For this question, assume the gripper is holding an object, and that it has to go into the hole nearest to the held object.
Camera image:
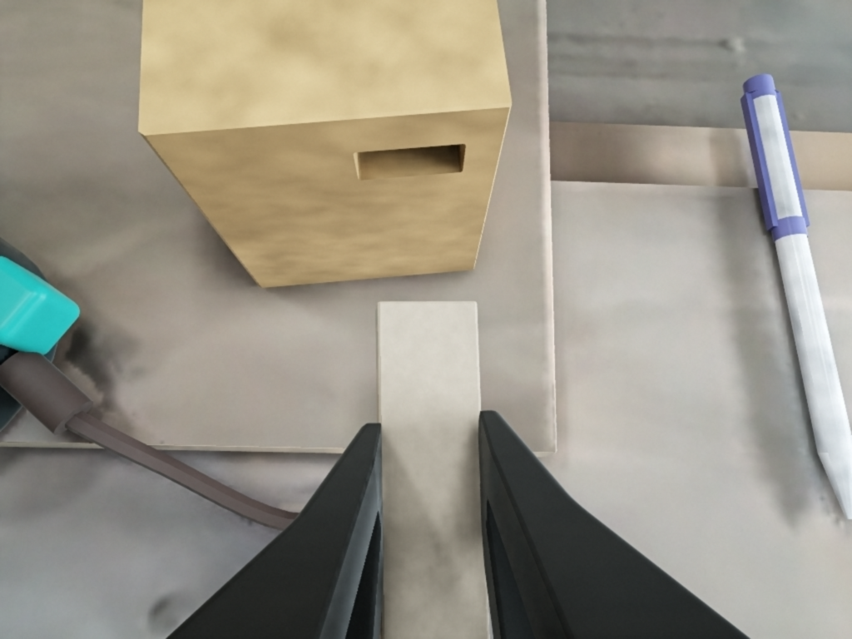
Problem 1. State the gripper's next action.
Swing the object's tail end 4° to the right and 7° toward the viewer, pivoting on its leading end. Turn it 6° anticlockwise, as seen from its tail end. Shift the object 7 mm toward the viewer. Then push it straight in.

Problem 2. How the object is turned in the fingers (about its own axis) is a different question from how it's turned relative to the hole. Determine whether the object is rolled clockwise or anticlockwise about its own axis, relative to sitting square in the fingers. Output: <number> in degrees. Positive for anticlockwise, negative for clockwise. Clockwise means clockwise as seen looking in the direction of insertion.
-7

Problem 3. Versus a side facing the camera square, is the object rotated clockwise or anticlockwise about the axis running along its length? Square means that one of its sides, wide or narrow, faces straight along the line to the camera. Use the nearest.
Clockwise

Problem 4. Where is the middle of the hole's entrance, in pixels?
(410, 162)

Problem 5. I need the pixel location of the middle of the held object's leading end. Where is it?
(425, 304)

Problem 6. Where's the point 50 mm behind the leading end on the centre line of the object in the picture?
(432, 590)

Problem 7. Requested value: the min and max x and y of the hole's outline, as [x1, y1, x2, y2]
[352, 143, 466, 180]

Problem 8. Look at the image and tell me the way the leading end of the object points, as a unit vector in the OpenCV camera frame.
[-0.03, -0.99, 0.16]

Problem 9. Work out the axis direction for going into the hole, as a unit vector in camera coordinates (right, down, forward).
[-0.09, -0.96, 0.27]

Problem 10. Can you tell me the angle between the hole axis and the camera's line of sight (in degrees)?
60°

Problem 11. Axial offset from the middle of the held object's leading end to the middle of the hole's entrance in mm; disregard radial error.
25 mm

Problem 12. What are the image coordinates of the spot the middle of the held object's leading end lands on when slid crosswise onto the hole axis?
(422, 293)

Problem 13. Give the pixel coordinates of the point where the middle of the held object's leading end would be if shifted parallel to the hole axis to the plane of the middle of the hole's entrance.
(413, 180)

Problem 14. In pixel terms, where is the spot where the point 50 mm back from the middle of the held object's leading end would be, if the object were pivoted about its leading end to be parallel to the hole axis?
(453, 597)
